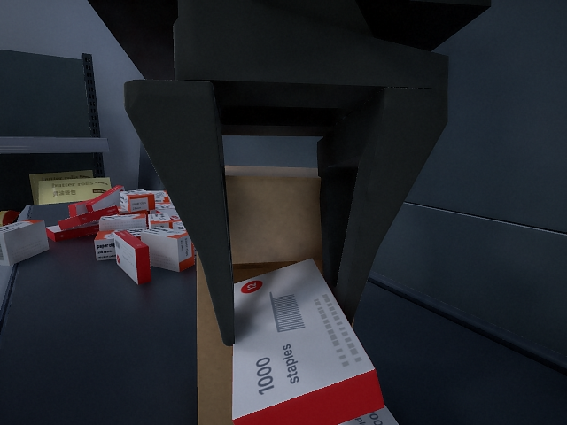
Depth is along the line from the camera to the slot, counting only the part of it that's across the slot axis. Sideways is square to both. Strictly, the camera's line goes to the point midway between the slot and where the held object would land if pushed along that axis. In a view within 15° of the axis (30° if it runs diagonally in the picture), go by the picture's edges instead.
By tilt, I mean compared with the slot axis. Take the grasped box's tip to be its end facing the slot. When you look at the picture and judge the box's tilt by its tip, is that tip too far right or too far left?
The tip is too far right.
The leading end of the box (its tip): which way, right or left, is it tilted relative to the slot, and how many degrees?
Right, 6°
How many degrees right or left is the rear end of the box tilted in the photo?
6° left.
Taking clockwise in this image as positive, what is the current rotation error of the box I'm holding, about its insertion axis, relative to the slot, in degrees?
-20°
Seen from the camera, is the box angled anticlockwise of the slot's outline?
Yes
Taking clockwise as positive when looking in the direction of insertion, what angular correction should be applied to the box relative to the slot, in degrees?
20°
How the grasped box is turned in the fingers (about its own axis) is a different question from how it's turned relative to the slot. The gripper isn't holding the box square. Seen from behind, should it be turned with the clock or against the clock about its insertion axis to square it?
It should be turned with the clock.
